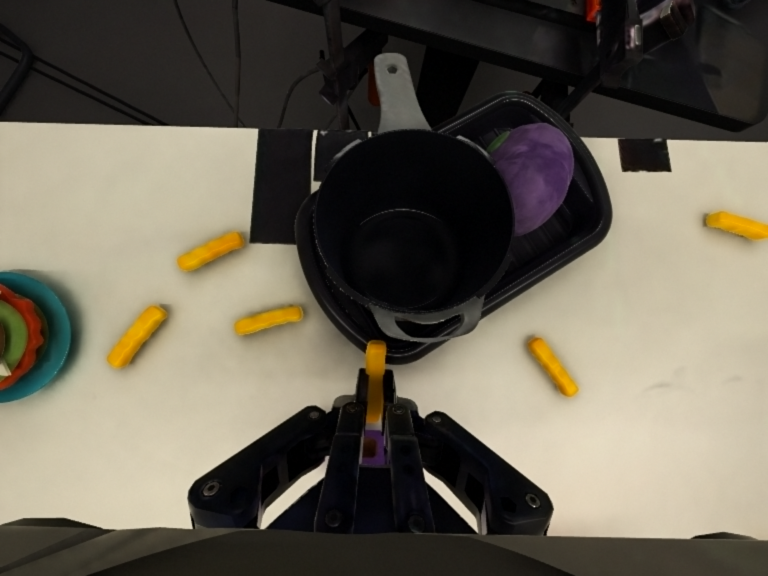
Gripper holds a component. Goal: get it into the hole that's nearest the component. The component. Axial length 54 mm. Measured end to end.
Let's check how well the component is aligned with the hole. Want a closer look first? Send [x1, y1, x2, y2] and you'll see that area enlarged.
[310, 360, 440, 490]
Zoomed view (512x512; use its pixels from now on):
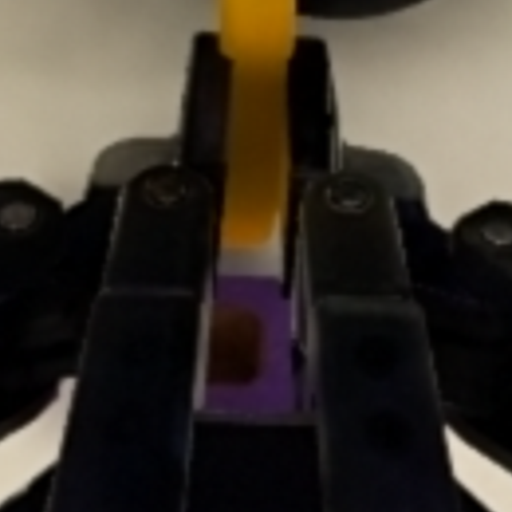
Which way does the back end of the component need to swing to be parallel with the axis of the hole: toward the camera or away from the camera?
toward
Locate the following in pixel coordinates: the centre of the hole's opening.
(220, 344)
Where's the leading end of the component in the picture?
(240, 234)
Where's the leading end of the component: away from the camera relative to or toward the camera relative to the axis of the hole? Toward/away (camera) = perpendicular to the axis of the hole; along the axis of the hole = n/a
away
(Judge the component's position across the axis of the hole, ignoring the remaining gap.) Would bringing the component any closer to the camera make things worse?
No
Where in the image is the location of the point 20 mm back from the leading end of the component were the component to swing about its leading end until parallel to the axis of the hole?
(247, 143)
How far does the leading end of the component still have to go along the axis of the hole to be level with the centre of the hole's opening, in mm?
21 mm
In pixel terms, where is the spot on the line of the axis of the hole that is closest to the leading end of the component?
(226, 257)
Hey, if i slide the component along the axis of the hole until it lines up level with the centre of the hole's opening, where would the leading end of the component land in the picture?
(233, 321)
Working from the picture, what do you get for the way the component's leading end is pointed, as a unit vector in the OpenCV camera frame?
[-0.08, 0.98, 0.16]
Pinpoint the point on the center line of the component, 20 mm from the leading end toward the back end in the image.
(248, 124)
